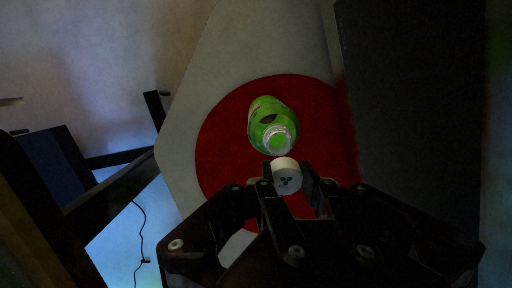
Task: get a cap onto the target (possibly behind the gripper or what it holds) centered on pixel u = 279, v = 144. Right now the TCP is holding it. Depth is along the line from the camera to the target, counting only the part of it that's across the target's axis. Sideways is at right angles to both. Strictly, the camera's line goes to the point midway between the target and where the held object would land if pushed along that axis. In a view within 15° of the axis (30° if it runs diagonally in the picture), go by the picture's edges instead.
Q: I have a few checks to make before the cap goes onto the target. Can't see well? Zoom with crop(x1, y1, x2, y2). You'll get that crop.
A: crop(210, 100, 310, 200)
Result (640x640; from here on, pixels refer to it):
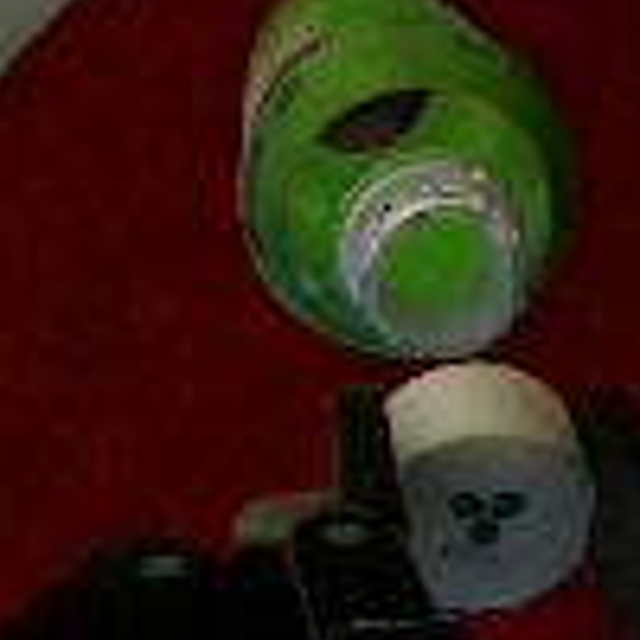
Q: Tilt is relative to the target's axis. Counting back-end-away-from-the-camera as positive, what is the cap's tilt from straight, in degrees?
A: 9.3 degrees
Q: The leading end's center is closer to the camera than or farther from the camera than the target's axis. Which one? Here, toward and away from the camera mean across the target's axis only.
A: farther
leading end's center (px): (467, 449)
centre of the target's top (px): (445, 283)
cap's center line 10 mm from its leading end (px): (477, 492)
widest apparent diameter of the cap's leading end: 211 px
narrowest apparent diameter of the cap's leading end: 170 px
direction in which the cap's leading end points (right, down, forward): [-0.02, -0.47, 0.88]
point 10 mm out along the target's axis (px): (455, 305)
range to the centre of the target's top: 19.1 cm
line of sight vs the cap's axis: 36.6°
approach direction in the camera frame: [-0.02, -0.31, 0.95]
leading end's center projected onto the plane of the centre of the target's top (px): (448, 394)
